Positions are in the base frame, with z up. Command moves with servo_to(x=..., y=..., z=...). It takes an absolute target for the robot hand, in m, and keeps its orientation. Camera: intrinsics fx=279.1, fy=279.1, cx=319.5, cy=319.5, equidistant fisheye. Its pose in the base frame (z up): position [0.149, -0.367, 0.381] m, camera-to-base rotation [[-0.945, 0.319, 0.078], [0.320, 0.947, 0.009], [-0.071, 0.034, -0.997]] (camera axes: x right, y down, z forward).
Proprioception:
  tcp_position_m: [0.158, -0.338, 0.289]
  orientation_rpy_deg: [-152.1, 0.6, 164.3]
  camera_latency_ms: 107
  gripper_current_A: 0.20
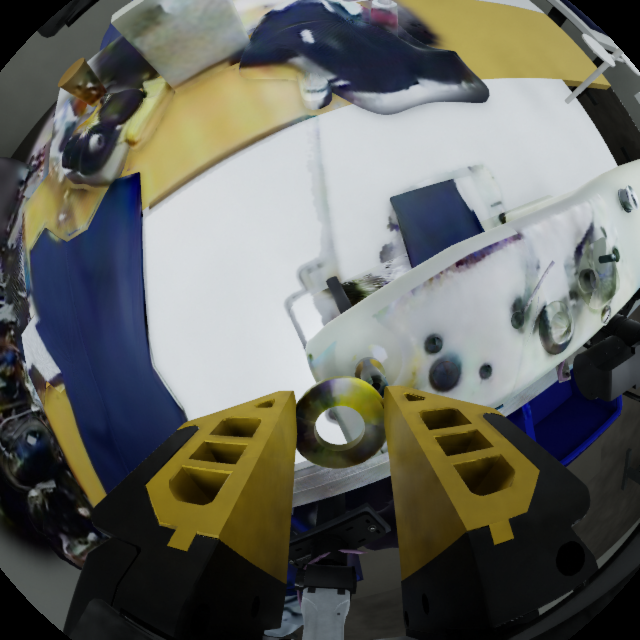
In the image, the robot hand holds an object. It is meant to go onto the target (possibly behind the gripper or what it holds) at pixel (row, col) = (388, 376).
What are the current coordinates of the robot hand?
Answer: [0.158, -0.338, 0.289]
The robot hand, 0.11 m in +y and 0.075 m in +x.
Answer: servo_to(x=0.233, y=-0.228, z=0.289)
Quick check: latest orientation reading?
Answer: [-152.1, 0.6, 164.3]
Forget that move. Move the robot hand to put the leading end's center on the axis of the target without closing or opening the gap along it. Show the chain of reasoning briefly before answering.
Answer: Now at [0.158, -0.338, 0.289]
Move by [-0.017, -0.003, 0.000]
x: 0.158 - 0.017 = 0.141
y: -0.338 - 0.003 = -0.341
z: 0.289 + 0.000 = 0.289
Answer: servo_to(x=0.141, y=-0.341, z=0.289)
